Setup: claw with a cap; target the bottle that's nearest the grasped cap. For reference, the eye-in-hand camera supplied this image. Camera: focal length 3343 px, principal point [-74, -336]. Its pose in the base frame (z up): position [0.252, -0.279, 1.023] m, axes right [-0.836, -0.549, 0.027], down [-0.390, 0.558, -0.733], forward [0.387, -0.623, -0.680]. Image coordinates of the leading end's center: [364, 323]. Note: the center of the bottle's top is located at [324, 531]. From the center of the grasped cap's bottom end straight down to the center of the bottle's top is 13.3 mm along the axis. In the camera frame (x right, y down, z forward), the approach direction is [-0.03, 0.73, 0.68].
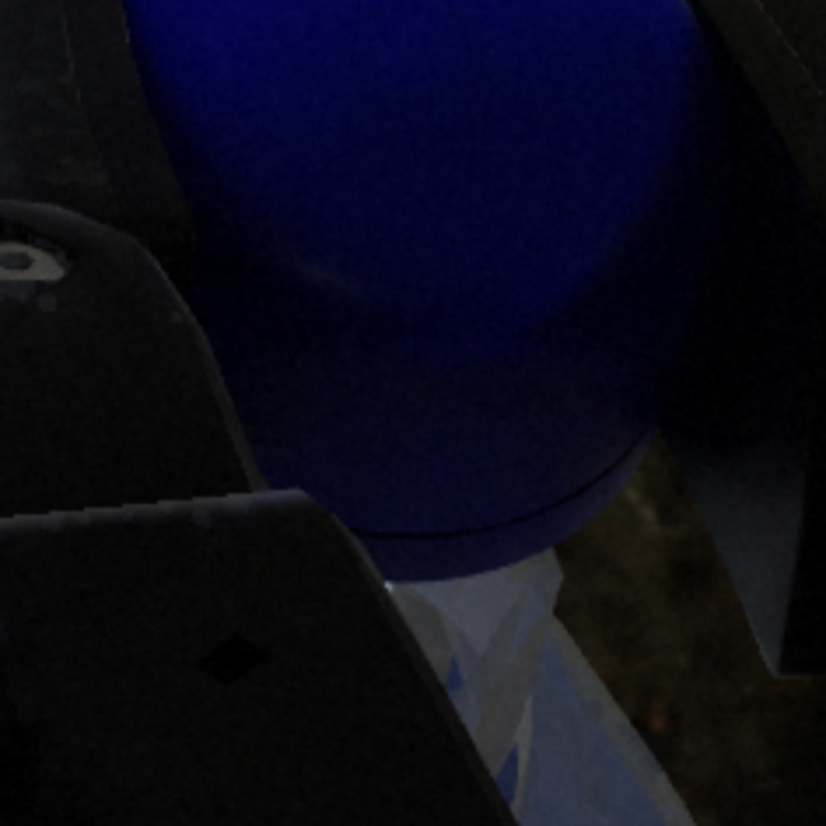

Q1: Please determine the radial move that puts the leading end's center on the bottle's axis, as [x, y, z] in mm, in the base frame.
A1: [-1.1, 3.1, 0.0]
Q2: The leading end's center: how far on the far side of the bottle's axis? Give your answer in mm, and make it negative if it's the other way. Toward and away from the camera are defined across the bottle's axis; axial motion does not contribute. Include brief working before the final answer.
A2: Leading end at [364, 323], bottle at [324, 531]
Gap along the axis ≈ 13.3 mm
Pushed straight on, it lands at [334, 478]
Its miss has a component of 54.1 px farther from the camera
Scale that way ≈ 16.56 px/mm
Offset = 54.1 / 16.56 = 3.3 mm
=> 3.3
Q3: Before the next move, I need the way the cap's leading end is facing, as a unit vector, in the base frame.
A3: [0.01, 0.00, -1.00]
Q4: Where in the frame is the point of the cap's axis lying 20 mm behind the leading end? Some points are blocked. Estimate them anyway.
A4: [417, 57]
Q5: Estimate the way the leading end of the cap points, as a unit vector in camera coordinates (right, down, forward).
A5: [-0.03, 0.73, 0.68]
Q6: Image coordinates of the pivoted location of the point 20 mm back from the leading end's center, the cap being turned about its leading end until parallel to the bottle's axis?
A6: [415, 56]
